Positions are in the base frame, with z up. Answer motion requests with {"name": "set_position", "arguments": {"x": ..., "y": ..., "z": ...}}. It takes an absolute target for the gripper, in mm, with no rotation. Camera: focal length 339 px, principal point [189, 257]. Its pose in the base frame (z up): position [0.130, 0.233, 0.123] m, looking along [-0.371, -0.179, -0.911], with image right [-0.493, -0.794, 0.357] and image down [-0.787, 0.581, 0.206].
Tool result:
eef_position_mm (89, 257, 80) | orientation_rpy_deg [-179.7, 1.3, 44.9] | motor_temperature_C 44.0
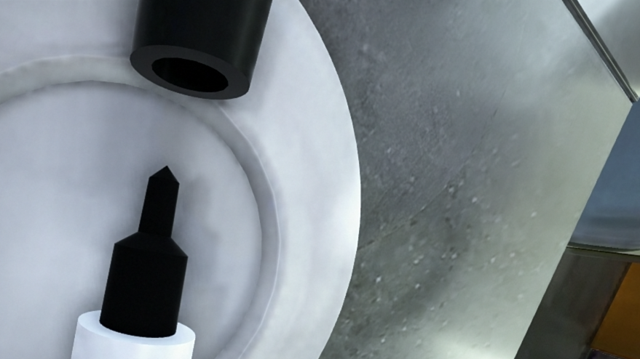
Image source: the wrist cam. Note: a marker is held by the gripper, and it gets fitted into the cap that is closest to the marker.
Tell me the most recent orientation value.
[-179.7, 1.3, 44.9]
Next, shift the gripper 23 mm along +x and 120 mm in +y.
{"name": "set_position", "arguments": {"x": 112, "y": 377, "z": 80}}
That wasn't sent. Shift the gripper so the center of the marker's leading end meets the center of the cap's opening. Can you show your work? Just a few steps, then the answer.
Now at (89, 257, 80)
Move by (8, -10, -4)
x: 89 + 8 = 97
y: 257 - 10 = 247
z: 80 - 4 = 76
Answer: {"name": "set_position", "arguments": {"x": 97, "y": 247, "z": 76}}
